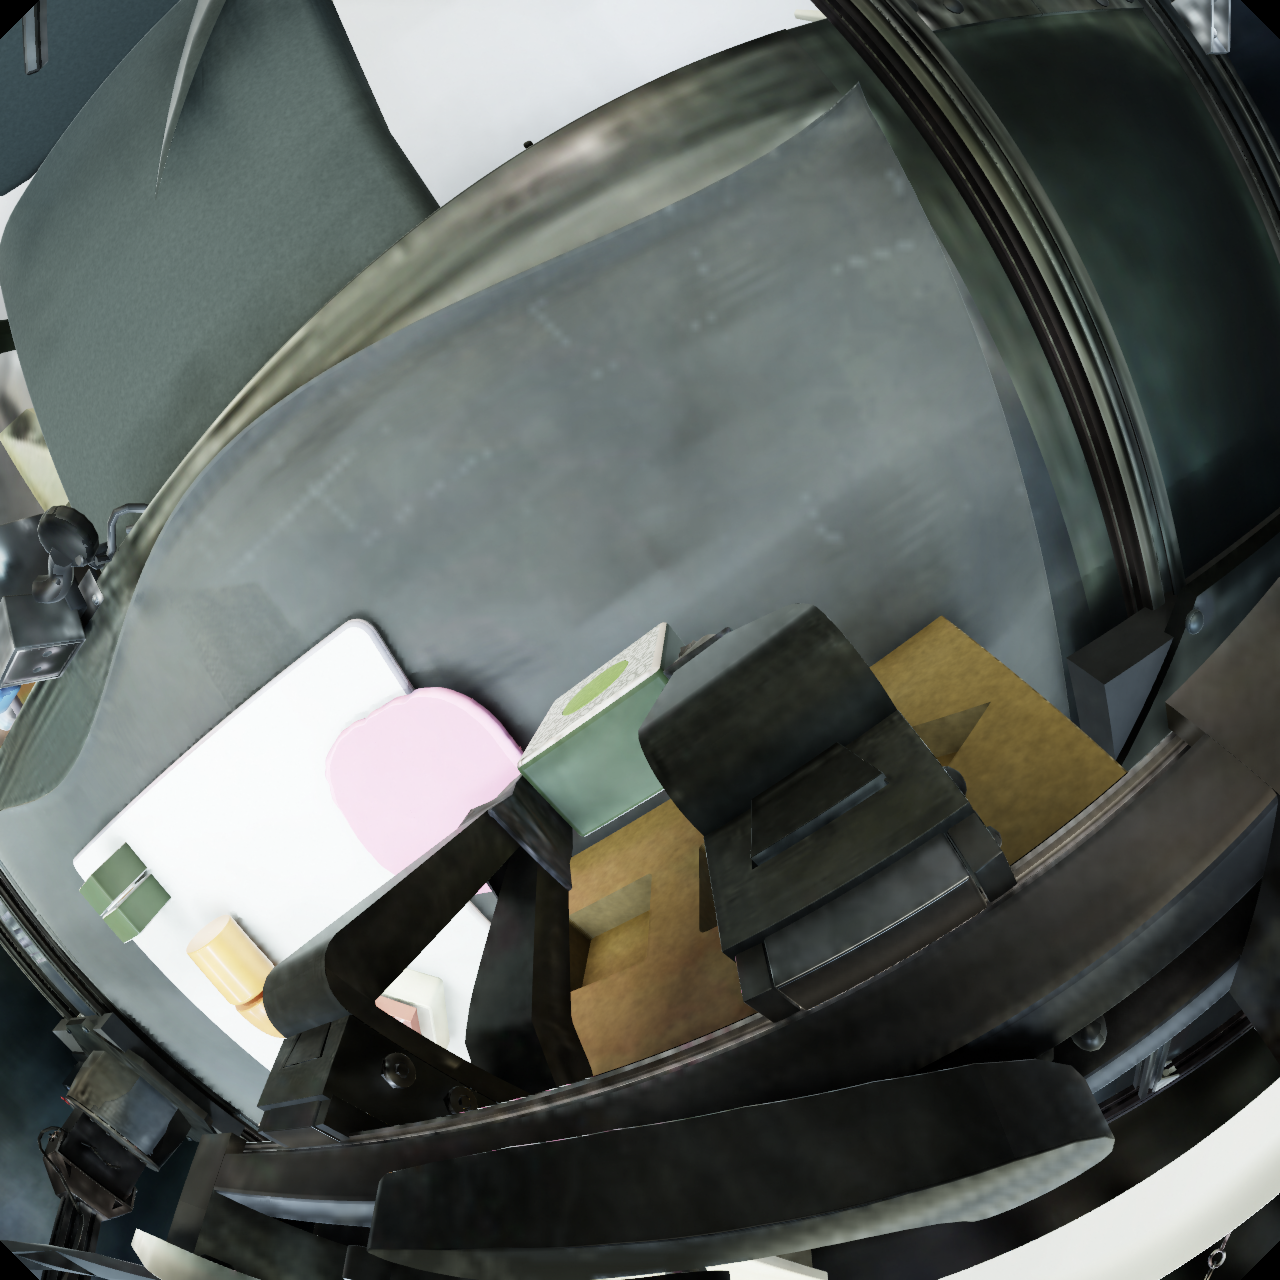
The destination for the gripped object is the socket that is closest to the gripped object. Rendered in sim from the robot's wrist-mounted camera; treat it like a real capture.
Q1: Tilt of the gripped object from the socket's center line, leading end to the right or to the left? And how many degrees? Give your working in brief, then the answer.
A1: Leading end at (653, 755)
20 mm back along its center line: (598, 691)
If it were straight, that would be at (597, 692)
The difference has a component of 0.6 px to the right
At about 4.52 px/mm, that's 0.6 / 4.52 = 0.1 mm
Its rear end leans asin(0.1 / 20) = 0° that way
=> 0°
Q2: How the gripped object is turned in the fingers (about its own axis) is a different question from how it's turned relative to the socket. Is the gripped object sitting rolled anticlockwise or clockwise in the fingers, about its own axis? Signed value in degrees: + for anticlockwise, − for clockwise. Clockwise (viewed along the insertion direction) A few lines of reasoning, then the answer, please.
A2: Across its leading end, its midline runs from (591, 794) to (720, 711)
Square in the fingers, that would run from (591, 795) to (720, 710)
So it's rolled about 1° clockwise
=> -1
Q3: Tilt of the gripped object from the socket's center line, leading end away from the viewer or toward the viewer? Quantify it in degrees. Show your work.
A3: If it were straight, the gripped object would be seen about 68° from end-on
It's seen about 67° from end-on
Its rear end leans 68 - 67 = 1° toward the viewer, so its leading end points away from the viewer
=> Away, 1°
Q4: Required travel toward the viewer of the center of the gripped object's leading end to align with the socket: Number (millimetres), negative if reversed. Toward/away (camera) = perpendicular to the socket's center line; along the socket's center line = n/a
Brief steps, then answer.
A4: Leading end at (653, 755), socket at (755, 855)
Gap along the axis ≈ 46.1 mm
Pushed straight in, it lands at (762, 874)
Its miss has a component of 18.2 px toward the viewer
Scale that way ≈ 2.15 px/mm
Offset = 18.2 / 2.15 = 8.5 mm
=> -8.5
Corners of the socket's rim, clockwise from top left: (697, 846), (804, 782), (829, 865), (699, 934)
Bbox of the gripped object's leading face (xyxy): [581, 678, 727, 841]
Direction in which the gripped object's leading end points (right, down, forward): [0.61, 0.75, 0.23]
